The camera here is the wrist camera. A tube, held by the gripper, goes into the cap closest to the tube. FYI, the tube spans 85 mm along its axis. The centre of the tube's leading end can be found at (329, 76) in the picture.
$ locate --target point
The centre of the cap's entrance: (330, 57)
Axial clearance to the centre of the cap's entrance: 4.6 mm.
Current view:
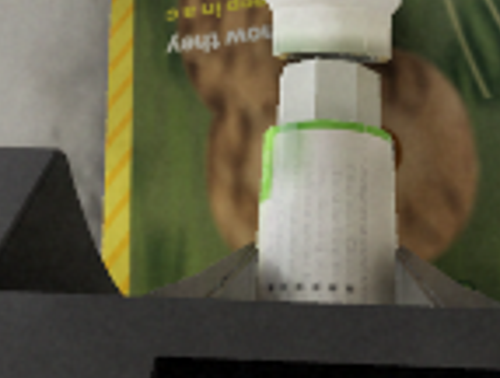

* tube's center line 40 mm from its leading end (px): (326, 276)
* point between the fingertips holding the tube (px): (321, 263)
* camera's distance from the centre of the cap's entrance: 17.5 cm
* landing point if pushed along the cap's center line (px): (329, 56)

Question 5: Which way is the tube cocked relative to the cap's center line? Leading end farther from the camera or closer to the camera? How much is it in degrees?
farther, 16 deg

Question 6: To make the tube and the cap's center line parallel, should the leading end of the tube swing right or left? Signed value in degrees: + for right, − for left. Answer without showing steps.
1
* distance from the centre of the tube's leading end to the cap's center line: 3.8 mm
